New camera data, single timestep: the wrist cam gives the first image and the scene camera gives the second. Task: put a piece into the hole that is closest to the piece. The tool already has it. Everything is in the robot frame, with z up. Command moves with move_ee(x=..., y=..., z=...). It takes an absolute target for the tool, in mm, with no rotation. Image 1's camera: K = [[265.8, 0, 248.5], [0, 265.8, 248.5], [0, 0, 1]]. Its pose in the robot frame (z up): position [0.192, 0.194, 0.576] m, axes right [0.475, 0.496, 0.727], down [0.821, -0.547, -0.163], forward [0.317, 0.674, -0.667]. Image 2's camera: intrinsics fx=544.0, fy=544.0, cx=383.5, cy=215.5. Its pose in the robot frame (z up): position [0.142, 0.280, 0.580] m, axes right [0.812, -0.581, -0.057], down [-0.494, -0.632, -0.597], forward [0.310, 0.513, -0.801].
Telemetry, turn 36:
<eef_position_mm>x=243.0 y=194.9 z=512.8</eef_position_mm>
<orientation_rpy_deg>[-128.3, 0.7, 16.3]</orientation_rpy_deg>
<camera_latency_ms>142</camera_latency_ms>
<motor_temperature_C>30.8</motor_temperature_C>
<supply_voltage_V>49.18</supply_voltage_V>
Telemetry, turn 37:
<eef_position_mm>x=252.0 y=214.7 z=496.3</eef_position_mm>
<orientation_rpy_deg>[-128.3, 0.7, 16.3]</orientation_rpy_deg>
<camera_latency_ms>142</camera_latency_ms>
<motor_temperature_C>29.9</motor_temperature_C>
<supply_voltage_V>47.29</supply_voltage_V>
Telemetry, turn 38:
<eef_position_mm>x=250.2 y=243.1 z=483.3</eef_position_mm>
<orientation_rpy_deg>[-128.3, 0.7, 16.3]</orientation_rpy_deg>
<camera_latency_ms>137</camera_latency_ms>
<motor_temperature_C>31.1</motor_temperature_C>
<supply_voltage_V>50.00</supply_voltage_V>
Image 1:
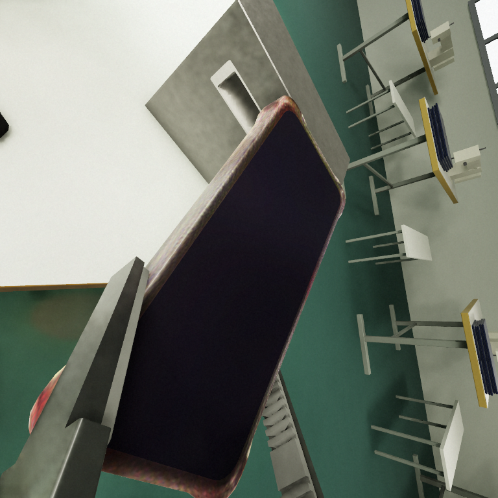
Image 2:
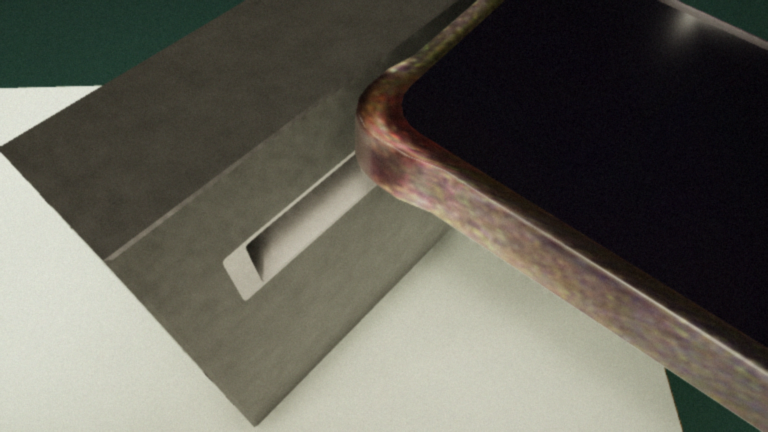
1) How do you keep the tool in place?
move_ee(x=250.2, y=243.1, z=483.3)
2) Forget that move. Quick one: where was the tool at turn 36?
x=243.0 y=194.9 z=512.8
